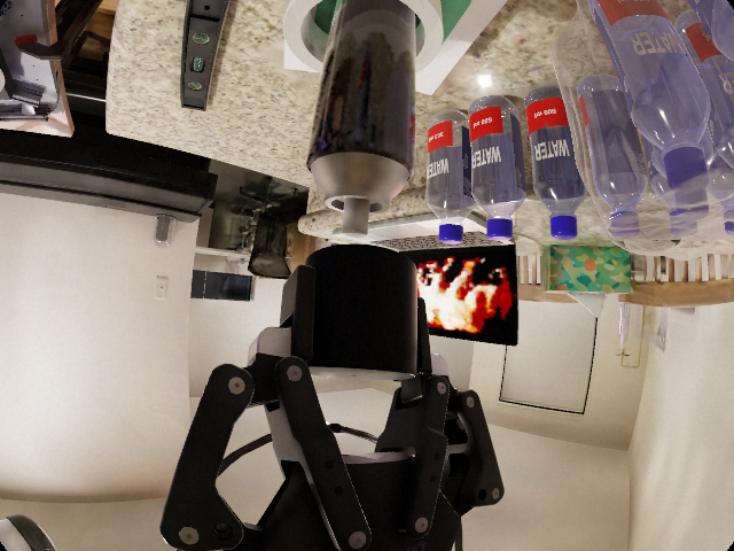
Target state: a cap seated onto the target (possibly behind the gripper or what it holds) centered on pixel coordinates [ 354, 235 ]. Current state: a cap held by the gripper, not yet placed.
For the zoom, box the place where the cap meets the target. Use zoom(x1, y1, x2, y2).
zoom(280, 150, 480, 350)
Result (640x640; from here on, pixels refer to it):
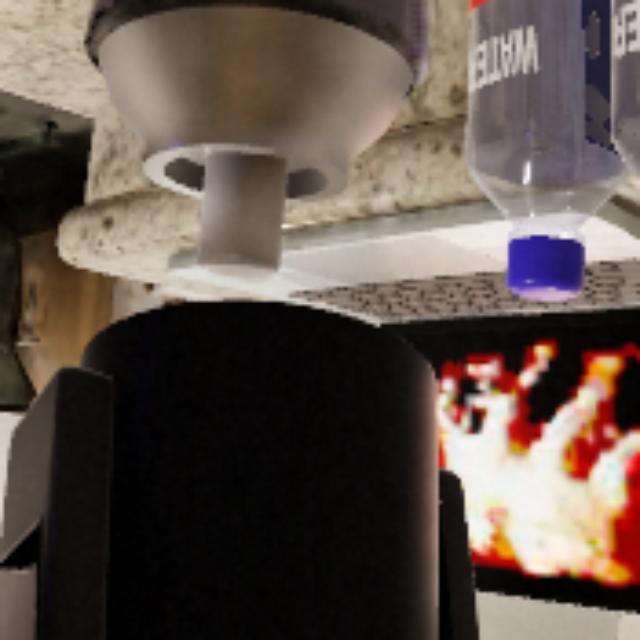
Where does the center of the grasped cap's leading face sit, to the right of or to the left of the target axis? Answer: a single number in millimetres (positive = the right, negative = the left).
4
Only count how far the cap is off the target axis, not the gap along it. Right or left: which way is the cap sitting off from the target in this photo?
right
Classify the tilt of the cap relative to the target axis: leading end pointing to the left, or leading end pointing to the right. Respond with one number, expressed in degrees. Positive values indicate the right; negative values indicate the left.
-0.5
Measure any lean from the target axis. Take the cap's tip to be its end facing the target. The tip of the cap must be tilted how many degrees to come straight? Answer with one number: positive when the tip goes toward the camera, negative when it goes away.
+19.6°
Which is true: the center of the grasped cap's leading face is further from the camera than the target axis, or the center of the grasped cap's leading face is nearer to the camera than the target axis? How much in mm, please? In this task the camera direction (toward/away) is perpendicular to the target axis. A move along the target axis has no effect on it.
Can't tell exactly from this view: probably between 5 mm nearer and 7 mm further. A closer look or another angle would help.
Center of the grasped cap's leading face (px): [257, 386]
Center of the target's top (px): [237, 271]
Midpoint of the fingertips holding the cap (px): [245, 435]
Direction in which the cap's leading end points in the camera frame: [0.05, -0.92, 0.40]
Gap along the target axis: 16 mm
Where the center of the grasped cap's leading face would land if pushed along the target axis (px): [265, 277]
